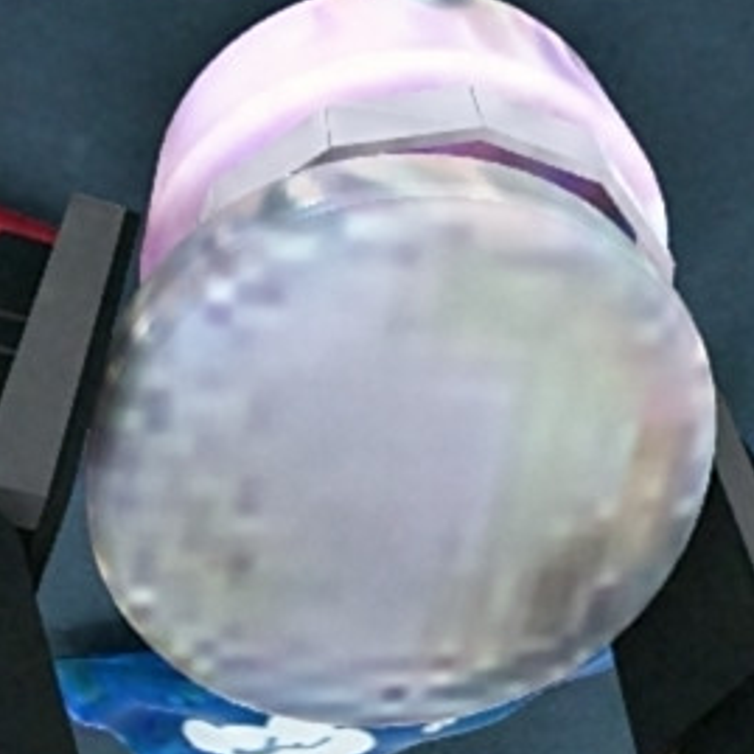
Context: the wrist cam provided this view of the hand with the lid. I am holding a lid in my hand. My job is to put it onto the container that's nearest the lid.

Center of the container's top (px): [427, 349]
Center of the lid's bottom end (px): [398, 437]
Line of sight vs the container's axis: 43°
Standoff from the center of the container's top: 0.009 m
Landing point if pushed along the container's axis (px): [388, 373]
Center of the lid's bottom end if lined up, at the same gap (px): [439, 412]

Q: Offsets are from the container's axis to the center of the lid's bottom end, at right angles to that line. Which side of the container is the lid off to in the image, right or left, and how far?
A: Left, 5 mm

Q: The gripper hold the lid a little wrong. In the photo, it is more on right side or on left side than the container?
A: Left side

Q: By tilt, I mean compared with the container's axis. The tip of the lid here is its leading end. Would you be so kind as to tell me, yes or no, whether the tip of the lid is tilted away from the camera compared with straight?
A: Yes

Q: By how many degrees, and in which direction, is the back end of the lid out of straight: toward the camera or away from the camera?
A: 14°, toward the camera

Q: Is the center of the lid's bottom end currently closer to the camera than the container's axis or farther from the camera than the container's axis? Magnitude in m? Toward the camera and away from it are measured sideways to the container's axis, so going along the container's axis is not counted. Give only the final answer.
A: 0.002 m farther

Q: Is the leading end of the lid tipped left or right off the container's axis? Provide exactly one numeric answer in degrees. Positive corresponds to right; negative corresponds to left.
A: -4

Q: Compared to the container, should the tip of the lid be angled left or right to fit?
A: Right.
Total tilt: 14°
